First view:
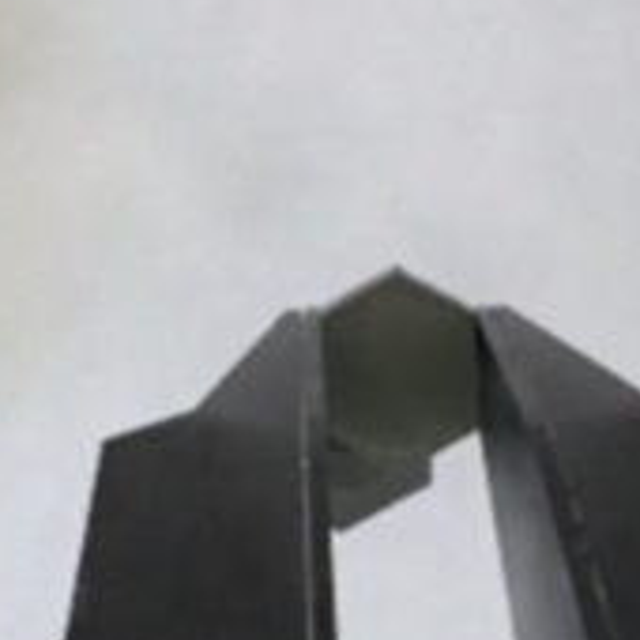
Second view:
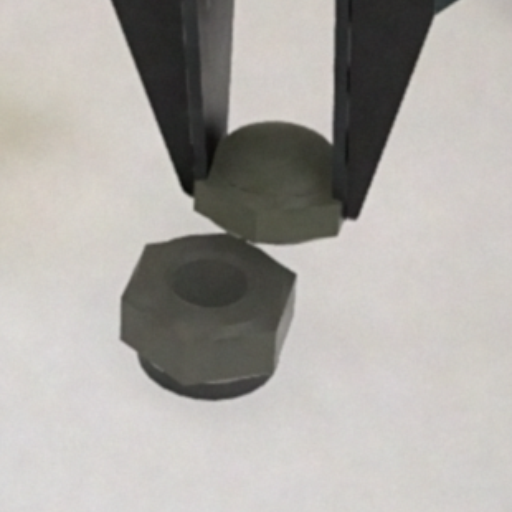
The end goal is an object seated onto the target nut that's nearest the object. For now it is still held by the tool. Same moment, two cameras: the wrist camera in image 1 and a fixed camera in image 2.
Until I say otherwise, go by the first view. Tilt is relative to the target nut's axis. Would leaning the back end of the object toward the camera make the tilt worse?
Yes

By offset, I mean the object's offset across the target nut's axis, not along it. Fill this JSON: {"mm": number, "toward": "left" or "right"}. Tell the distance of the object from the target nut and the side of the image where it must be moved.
{"mm": 5.0, "toward": "left"}

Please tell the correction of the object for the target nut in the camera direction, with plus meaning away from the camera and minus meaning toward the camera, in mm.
+6.6 mm
